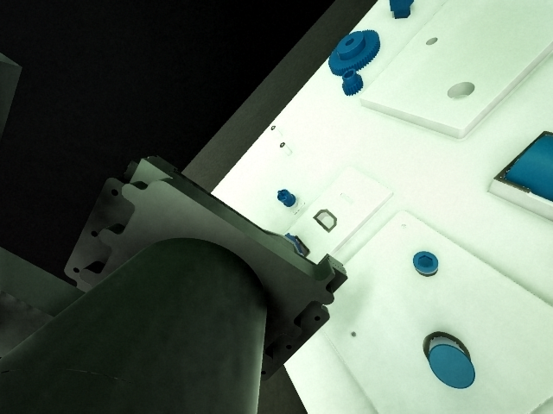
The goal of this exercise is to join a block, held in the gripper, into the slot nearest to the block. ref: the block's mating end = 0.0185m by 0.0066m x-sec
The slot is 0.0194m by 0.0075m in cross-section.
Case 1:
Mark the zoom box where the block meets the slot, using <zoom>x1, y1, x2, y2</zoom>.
<zoom>250, 210, 350, 310</zoom>
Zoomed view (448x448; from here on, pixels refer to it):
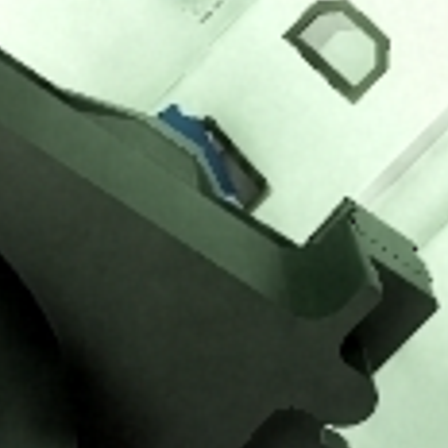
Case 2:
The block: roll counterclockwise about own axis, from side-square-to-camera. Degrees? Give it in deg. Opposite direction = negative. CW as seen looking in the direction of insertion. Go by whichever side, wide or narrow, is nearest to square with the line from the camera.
32
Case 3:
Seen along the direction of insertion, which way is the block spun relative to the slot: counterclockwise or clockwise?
It's spun clockwise.
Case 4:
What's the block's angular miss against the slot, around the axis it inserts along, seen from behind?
16 degrees clockwise
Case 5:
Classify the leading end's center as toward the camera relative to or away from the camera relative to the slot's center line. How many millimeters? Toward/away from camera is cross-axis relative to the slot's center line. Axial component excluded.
0 mm
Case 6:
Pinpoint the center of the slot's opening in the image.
[220, 170]
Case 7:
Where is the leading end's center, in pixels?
[206, 163]
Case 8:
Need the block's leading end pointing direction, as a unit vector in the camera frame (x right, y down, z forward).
[0.57, 0.17, 0.80]
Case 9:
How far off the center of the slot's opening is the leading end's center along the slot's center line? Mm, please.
6 mm
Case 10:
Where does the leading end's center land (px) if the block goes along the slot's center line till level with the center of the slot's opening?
[220, 170]
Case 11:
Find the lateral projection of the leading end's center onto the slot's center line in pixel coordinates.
[206, 163]
